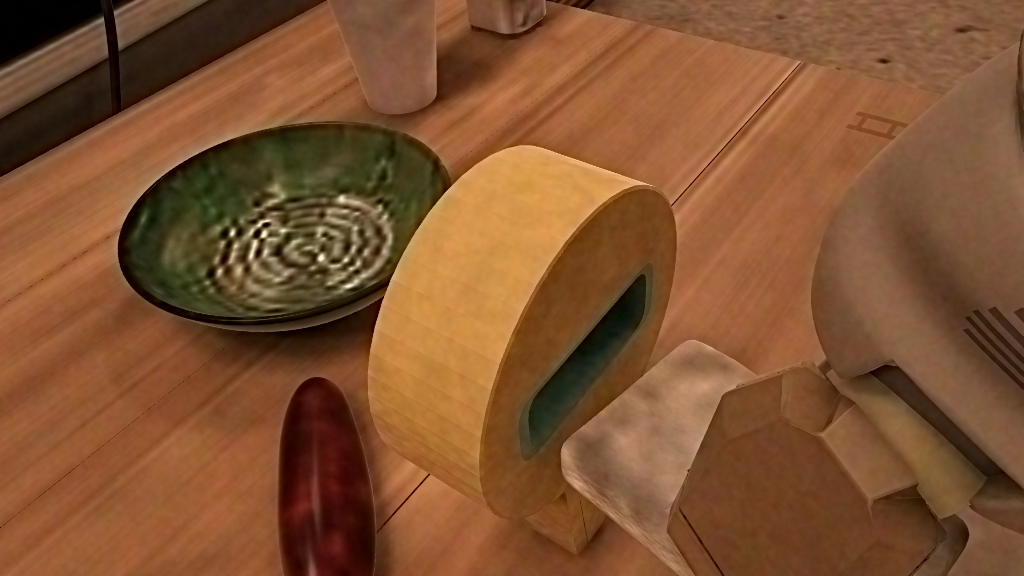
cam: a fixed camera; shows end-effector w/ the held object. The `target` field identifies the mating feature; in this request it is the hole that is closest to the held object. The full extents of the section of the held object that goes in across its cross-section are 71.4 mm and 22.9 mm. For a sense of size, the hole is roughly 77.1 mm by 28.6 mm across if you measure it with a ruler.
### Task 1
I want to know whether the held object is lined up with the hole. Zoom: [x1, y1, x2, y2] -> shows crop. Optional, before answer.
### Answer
[400, 186, 790, 576]
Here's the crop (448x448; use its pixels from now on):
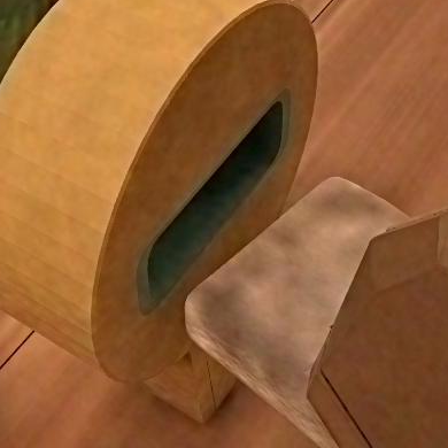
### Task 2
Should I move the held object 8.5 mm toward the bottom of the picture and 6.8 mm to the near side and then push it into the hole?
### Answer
Not yet. That move goes the wrong way. Swing the held object's tail end 10° toward the top of the picture and 6° to the far side, pivoting on its leading end. Move the held object 8.5 mm toward the top of the picture and 6.8 mm to the near side. Then push it straight in.
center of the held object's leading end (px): (259, 246)
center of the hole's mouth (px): (220, 196)
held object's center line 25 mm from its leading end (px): (323, 293)
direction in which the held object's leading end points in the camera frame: [-0.67, -0.48, 0.56]
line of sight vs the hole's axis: 69°
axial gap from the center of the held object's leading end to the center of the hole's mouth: 15.9 mm
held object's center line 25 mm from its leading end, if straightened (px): (332, 282)
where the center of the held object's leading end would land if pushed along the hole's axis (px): (215, 224)
